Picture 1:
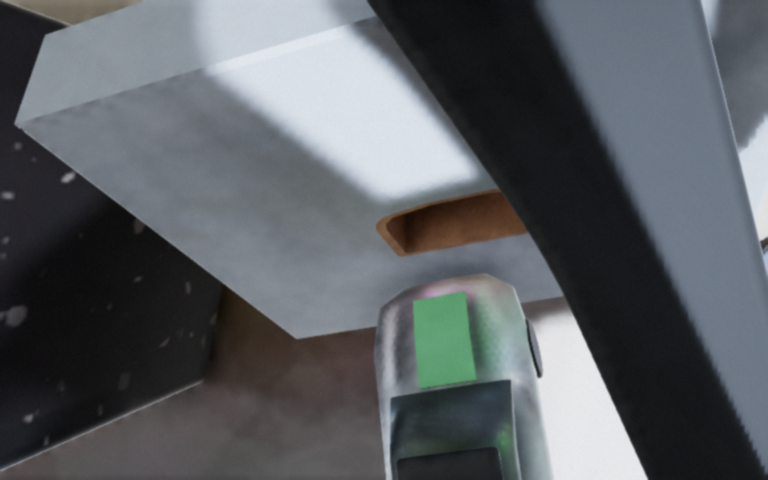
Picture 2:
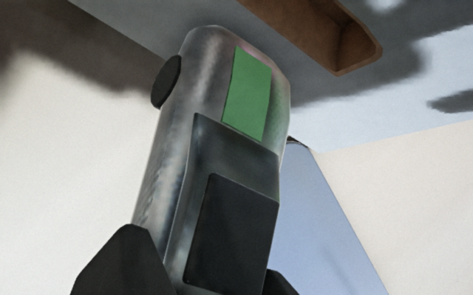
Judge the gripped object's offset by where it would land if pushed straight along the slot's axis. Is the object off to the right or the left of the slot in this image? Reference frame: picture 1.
The left

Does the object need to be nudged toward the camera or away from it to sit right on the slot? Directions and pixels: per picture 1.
Toward it

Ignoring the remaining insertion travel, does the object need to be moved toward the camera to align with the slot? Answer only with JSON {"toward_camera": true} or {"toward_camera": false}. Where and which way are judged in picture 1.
{"toward_camera": true}

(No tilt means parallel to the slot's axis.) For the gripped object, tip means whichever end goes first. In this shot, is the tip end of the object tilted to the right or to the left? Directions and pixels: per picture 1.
It's tilted to the left.

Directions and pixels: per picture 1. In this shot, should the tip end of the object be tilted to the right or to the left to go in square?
It should be tilted to the right.

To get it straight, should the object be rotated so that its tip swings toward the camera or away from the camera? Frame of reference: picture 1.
Away from the camera

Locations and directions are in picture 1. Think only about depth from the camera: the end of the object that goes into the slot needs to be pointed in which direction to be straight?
Away from the camera

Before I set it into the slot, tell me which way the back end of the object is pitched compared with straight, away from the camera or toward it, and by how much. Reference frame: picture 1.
Away from the camera by 3°
